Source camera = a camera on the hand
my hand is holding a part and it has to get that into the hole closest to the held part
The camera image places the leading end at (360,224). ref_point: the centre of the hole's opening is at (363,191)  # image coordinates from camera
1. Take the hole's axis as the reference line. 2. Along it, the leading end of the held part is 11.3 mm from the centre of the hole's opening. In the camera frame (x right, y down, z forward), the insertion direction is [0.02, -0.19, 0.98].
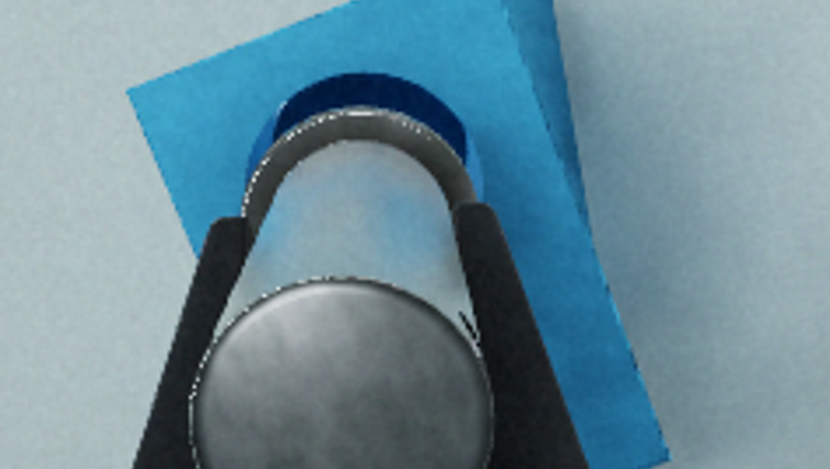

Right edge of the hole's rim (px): (483,192)
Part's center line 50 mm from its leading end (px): (347,358)
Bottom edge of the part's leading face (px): (360,339)
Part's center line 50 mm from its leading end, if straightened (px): (344,342)
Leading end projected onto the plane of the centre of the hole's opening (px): (363,207)
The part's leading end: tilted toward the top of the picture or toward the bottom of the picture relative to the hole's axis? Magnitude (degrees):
Up, 1°
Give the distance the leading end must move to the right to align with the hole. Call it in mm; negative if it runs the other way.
+0.1
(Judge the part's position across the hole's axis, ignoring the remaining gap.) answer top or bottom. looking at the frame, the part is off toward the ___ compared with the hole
bottom
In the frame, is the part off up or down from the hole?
down
